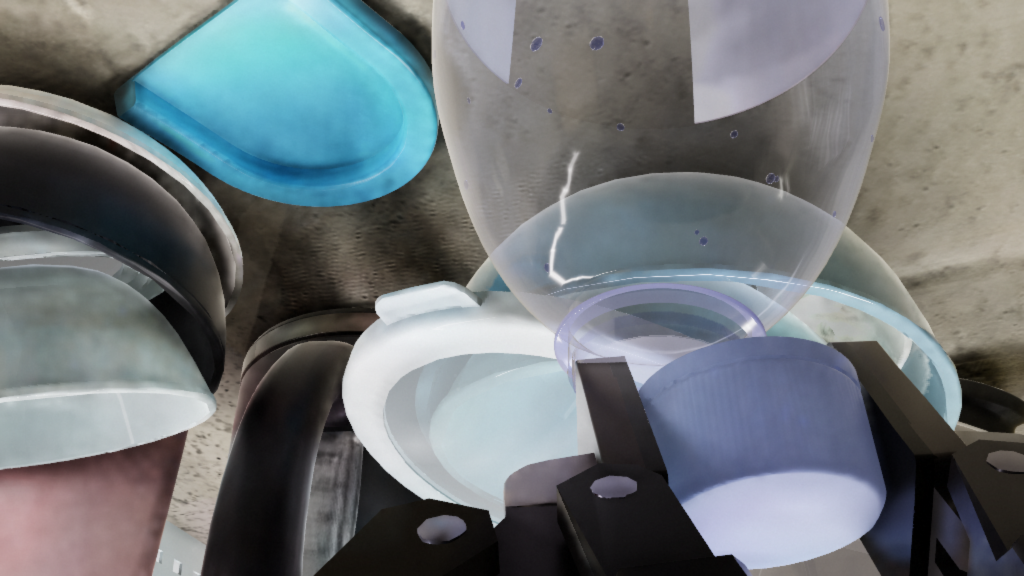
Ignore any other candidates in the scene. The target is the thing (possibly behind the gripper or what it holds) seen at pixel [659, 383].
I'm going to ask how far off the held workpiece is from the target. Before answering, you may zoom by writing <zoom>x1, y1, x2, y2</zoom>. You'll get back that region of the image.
<zoom>450, 56, 970, 576</zoom>
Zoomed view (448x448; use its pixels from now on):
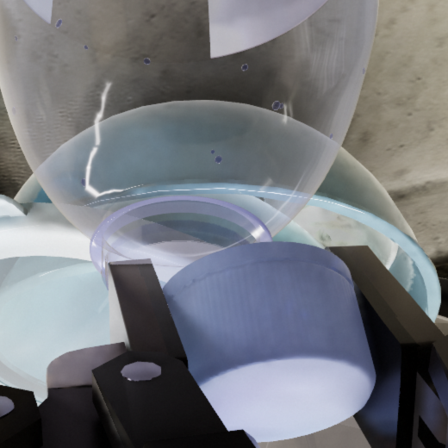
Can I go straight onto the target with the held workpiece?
No. Tilt the held workpiece's back end 7 degrees left, pivoting on its leading end. Shift the held workpiece 11.4 mm left and 5.1 mm to the far side. Then guide it straight on.
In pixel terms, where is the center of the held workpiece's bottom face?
(252, 295)
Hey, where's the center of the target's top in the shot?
(180, 282)
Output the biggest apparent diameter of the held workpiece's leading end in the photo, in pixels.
196 px
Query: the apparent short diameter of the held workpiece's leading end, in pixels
97 px
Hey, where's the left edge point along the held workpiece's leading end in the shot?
(156, 307)
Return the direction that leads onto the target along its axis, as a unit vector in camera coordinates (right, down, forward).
[0.06, -0.81, 0.58]
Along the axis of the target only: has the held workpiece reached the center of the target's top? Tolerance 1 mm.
No
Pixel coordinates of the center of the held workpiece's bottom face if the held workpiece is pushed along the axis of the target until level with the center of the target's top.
(250, 263)
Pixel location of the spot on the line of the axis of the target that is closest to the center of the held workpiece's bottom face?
(181, 312)
